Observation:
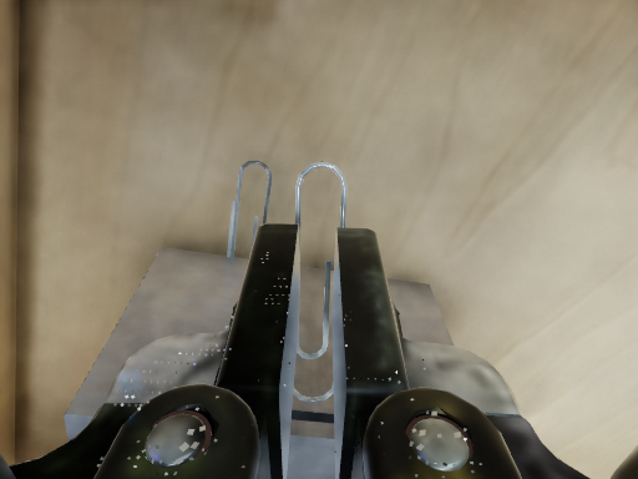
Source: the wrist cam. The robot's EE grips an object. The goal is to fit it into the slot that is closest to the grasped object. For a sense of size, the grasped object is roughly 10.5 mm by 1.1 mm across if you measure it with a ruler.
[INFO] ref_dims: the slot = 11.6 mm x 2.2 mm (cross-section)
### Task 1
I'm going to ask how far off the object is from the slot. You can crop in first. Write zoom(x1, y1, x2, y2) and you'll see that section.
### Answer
zoom(240, 239, 480, 479)
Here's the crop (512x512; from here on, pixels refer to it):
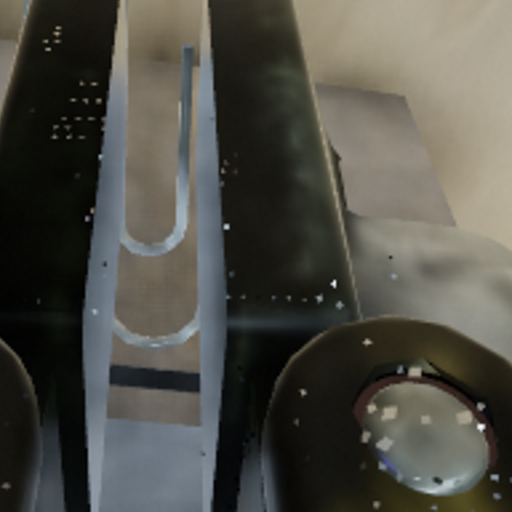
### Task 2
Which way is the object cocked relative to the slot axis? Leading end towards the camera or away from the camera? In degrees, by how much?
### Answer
Towards, 12 degrees
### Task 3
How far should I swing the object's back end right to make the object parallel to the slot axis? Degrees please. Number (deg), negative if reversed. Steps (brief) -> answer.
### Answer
Leading end at (153, 348)
30 mm back along its center line: (161, 55)
If it were straight, that would be at (217, 102)
The difference has a component of 68.8 px left
At about 11.99 px/mm, that's 68.8 / 11.99 = 5.7 mm
Its back end leans asin(5.7 / 30) = 11° that way, so its leading end points right
Answer: 11
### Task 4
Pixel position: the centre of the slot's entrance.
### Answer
(148, 378)
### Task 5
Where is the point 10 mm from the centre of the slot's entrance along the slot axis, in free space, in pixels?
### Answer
(167, 306)
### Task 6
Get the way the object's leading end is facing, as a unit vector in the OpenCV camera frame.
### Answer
[-0.03, 0.96, 0.28]
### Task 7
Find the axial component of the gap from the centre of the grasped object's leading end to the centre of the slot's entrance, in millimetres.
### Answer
1.5 mm
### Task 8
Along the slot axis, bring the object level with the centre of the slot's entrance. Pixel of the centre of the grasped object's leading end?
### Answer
(151, 358)
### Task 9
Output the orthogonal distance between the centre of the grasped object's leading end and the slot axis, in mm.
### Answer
2.2 mm
